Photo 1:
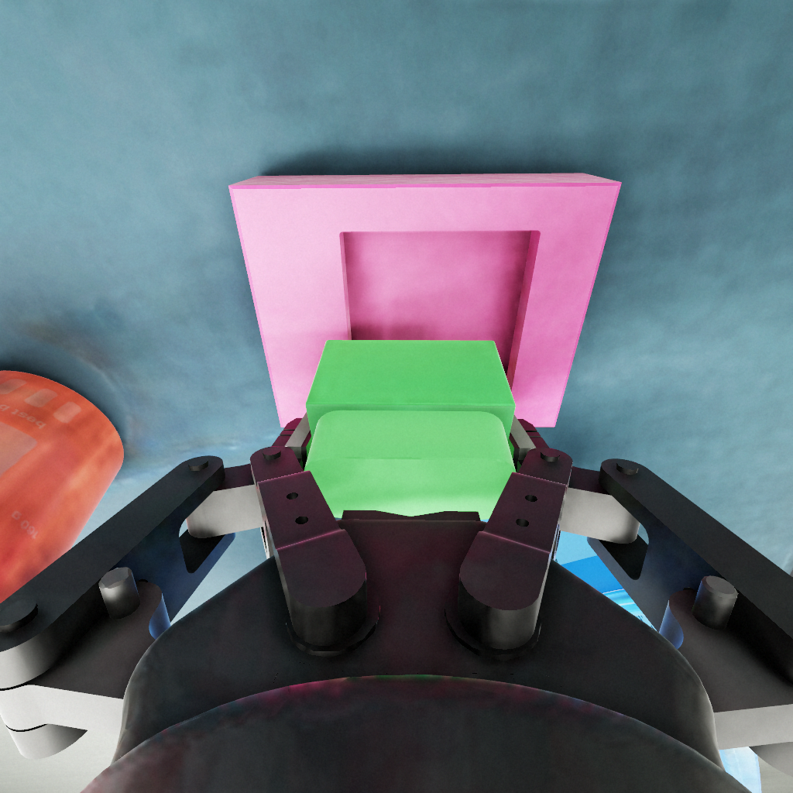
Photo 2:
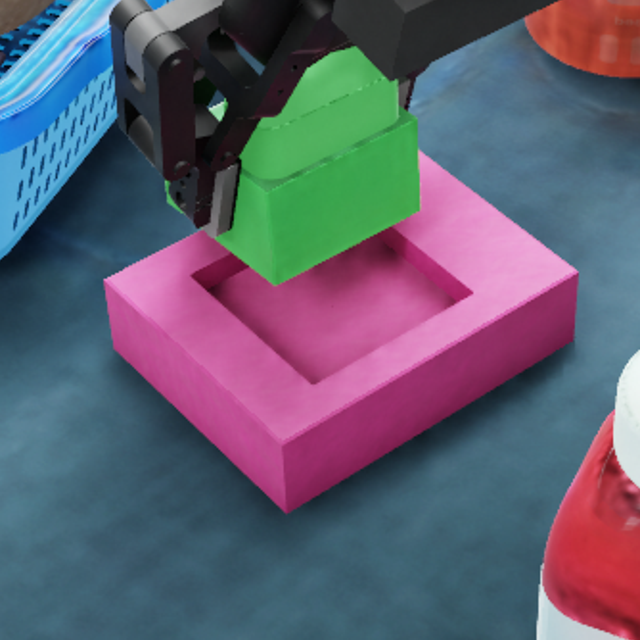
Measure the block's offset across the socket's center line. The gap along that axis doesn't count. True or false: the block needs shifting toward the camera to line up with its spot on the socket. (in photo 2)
True
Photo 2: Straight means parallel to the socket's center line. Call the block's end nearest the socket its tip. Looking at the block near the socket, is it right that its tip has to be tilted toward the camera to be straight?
No
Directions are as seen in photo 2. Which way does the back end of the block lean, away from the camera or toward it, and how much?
Away from the camera, 4 degrees.
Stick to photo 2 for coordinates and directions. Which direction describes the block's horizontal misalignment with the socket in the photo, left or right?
Left
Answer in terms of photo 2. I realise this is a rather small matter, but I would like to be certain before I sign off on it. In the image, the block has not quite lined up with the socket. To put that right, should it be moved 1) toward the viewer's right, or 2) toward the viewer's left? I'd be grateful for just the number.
1
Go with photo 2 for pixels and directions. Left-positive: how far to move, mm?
-11.3 mm
